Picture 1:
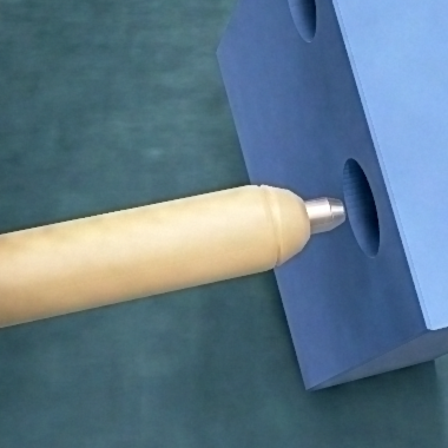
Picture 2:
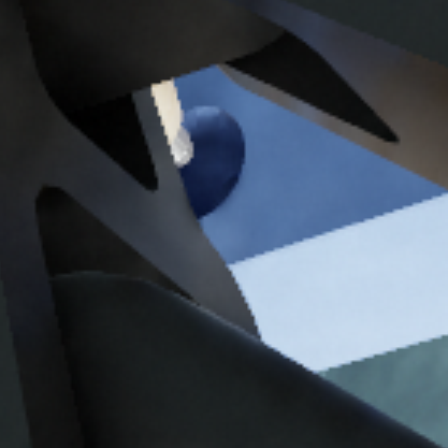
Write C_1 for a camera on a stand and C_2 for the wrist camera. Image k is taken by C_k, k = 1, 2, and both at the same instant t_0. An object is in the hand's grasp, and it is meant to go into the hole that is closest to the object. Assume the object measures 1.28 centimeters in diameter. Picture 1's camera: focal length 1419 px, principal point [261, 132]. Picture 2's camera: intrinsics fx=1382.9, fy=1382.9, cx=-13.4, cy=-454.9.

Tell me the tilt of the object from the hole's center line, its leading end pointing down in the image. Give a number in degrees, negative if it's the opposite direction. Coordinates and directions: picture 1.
1
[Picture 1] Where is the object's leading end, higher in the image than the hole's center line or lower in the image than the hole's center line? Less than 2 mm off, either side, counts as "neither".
neither
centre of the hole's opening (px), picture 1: [360, 208]
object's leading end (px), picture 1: [343, 210]
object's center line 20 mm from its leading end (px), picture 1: [213, 237]
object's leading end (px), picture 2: [183, 154]
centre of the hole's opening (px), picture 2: [194, 162]
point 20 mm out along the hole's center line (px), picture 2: [104, 82]
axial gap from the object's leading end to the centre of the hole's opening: 2.9 mm
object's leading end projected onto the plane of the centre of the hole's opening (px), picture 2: [195, 165]
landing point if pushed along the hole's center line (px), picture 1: [361, 206]
